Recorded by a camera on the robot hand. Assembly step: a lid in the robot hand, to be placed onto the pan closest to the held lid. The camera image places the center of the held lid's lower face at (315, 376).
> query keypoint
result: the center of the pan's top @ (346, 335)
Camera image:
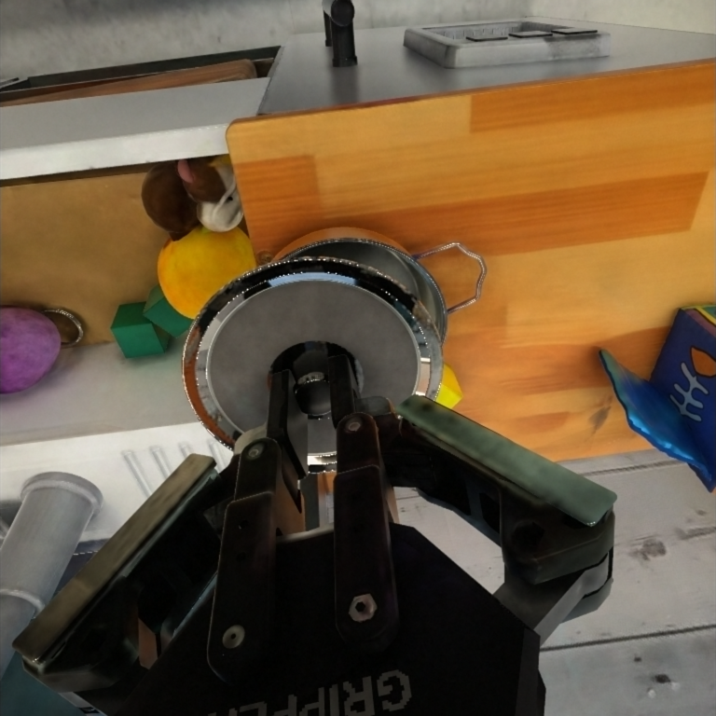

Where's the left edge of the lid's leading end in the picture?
(186, 386)

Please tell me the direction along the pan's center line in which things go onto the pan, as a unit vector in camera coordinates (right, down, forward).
[-0.08, -0.59, 0.80]

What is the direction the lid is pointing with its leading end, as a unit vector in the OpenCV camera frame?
[-0.09, -0.54, 0.84]

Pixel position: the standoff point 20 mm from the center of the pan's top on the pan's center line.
(349, 360)

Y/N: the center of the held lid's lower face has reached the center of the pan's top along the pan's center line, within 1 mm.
no

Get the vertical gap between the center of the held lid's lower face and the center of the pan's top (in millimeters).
48 mm

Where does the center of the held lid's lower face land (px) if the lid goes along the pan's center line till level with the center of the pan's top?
(314, 312)

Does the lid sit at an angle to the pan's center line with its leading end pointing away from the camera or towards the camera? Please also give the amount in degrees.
away, 4°

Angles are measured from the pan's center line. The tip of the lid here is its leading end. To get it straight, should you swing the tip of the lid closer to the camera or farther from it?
closer

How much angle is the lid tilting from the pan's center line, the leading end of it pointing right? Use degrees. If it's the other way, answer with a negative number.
0

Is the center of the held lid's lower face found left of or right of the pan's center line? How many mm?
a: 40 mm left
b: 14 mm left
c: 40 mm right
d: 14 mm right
b

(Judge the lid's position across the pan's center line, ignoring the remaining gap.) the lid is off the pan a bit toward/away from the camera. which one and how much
toward, 14 mm

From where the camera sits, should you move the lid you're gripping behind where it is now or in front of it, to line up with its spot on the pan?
Behind

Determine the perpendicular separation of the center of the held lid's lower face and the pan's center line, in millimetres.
20 mm
